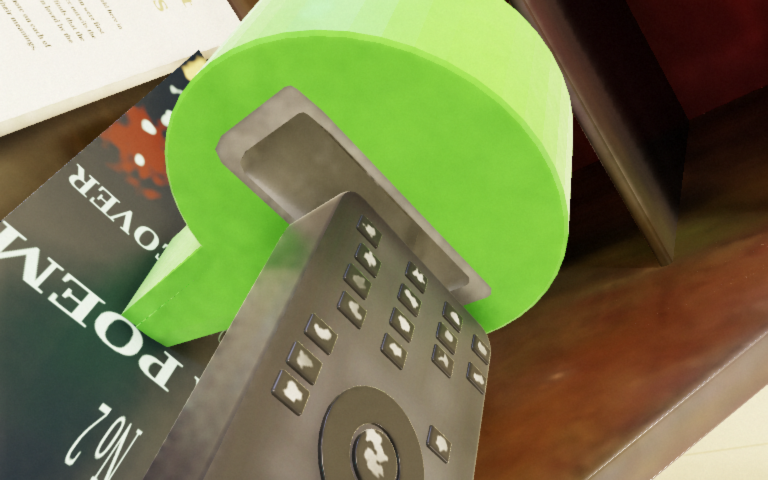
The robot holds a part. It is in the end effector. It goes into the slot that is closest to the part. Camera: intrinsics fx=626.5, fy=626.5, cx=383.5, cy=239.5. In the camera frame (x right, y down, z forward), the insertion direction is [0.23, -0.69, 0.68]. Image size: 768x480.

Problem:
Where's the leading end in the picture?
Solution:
(393, 280)

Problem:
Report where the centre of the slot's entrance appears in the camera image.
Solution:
(356, 223)

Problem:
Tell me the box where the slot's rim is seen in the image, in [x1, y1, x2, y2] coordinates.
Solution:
[231, 108, 474, 311]

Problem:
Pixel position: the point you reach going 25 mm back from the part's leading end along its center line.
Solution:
(368, 355)

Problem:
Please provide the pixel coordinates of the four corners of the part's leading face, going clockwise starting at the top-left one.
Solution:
(291, 225), (356, 185), (490, 332), (423, 357)

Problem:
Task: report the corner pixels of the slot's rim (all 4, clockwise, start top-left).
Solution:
(231, 161), (305, 108), (474, 282), (395, 311)

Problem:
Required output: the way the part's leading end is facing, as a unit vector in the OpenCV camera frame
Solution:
[0.23, -0.63, 0.74]

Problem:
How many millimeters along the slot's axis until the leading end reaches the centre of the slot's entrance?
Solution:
2.4 mm

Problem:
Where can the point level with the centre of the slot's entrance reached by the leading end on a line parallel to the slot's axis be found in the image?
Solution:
(395, 273)

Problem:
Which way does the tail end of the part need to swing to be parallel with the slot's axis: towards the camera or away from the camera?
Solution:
Away

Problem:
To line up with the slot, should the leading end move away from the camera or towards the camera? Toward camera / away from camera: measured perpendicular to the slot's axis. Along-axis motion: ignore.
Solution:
Towards

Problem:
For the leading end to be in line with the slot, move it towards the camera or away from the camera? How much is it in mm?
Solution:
12.6 mm towards

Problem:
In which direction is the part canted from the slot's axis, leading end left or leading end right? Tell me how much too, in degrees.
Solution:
1.2 degrees right

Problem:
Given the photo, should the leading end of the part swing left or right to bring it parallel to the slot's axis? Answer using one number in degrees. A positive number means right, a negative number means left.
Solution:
-1.2
